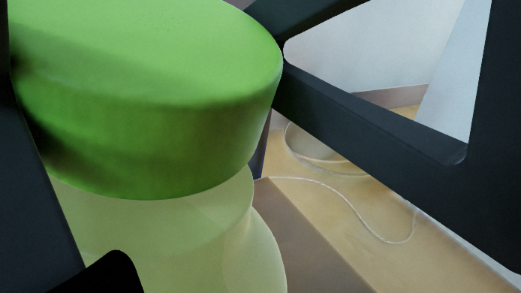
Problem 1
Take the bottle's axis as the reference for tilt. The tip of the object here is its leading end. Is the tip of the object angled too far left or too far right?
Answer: Too far left
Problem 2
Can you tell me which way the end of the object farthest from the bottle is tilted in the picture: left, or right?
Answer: Right
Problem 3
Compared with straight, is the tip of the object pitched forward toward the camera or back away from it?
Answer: The tip is pitched back away from the camera.
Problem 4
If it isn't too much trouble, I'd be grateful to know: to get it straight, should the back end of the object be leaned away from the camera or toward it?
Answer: Away
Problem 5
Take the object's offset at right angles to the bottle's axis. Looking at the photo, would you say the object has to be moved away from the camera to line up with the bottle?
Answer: No
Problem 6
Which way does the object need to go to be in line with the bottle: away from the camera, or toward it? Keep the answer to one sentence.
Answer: It needs to go toward the camera.
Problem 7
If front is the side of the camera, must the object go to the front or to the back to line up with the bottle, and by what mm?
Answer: To the front, 12.3 mm.
